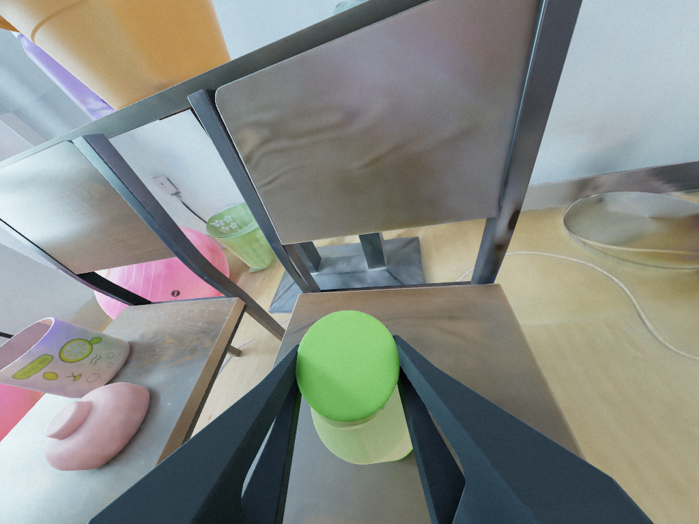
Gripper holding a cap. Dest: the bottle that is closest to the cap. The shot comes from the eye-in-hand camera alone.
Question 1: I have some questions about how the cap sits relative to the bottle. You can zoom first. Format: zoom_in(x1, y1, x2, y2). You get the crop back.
zoom_in(250, 310, 420, 480)
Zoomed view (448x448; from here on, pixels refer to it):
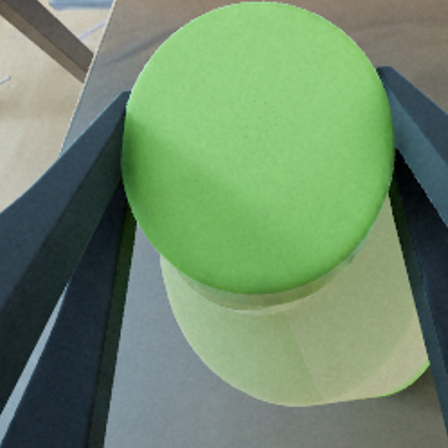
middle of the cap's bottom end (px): (262, 157)
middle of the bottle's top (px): (249, 184)
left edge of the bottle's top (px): (157, 191)
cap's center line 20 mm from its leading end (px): (256, 124)
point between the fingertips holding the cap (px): (257, 102)
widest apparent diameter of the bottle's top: 225 px
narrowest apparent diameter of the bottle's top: 188 px
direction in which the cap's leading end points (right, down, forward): [0.05, 0.68, 0.73]
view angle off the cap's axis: 15 degrees
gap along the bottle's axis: 6.2 mm
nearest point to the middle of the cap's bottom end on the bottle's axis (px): (240, 177)
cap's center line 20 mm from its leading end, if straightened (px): (233, 125)
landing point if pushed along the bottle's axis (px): (269, 165)
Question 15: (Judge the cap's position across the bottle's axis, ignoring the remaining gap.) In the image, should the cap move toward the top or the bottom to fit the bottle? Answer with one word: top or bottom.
bottom
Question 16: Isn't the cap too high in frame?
Yes
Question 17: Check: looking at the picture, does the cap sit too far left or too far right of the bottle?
Too far right
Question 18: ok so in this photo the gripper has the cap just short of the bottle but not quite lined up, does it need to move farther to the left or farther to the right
farther to the left
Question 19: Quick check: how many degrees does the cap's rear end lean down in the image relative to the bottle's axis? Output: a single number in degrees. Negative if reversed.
0
